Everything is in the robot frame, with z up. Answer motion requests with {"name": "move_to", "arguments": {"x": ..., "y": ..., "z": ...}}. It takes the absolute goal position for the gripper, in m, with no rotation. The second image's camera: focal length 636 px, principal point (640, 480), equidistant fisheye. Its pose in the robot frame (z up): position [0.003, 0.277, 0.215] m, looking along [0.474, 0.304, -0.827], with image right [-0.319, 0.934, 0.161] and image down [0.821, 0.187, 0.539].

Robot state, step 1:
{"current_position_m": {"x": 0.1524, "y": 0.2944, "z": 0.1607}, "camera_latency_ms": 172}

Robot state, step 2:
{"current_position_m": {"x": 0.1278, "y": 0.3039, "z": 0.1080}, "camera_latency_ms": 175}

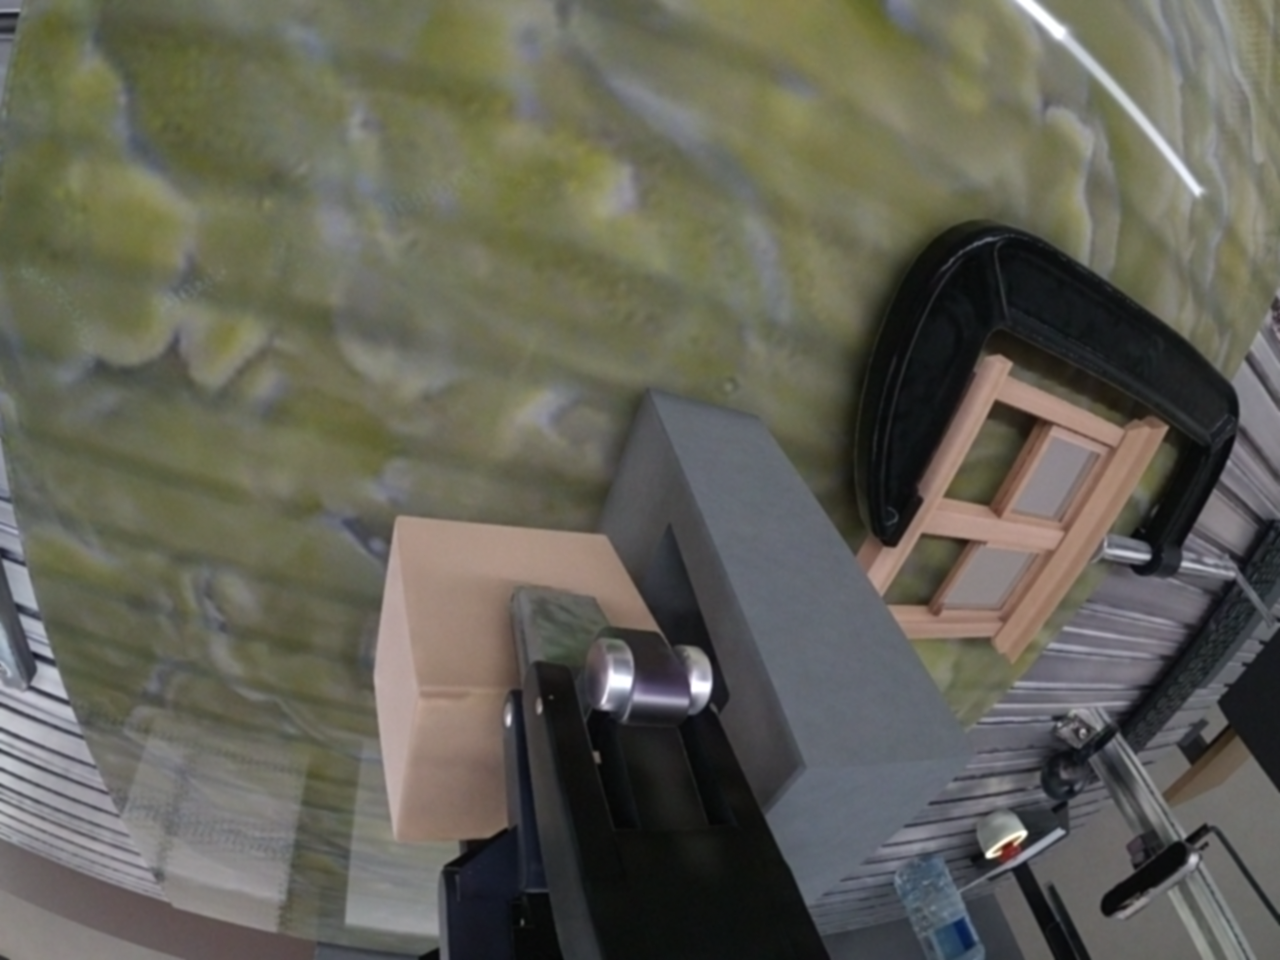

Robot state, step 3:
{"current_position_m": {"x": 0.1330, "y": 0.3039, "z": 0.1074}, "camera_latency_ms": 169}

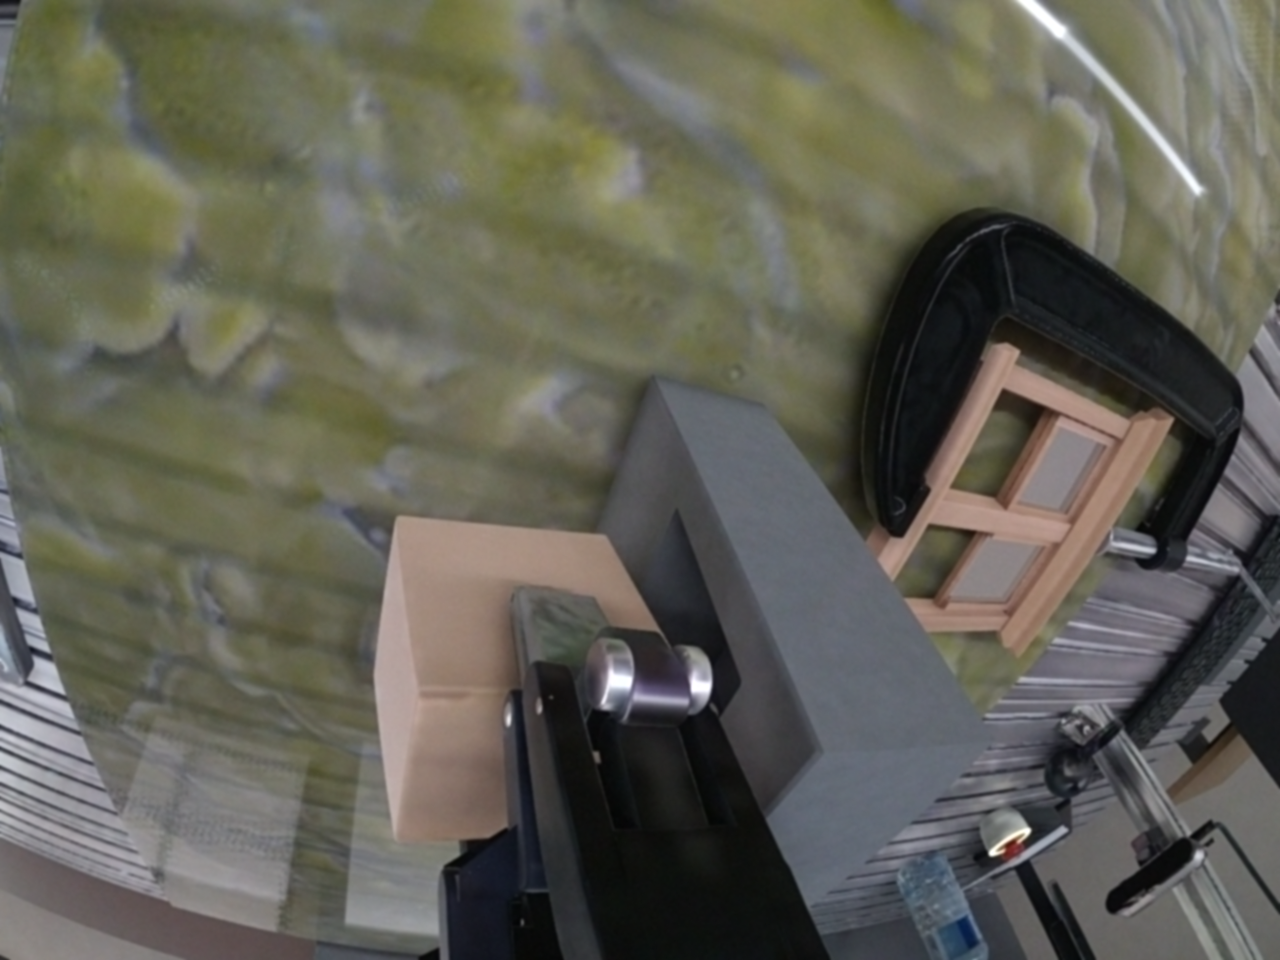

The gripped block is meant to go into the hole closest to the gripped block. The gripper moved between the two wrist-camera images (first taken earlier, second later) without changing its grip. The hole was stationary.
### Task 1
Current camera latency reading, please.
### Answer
169 ms
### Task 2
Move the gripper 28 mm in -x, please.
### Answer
{"name": "move_to", "arguments": {"x": 0.1050, "y": 0.3039, "z": 0.1074}}
